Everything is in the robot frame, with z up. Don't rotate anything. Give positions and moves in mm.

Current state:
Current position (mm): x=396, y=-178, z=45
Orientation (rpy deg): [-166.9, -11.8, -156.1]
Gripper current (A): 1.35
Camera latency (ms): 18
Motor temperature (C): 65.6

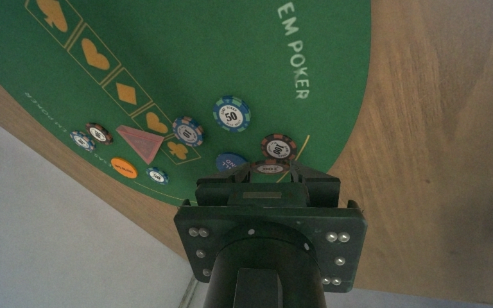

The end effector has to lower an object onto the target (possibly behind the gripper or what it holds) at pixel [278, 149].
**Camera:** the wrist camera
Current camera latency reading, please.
18 ms
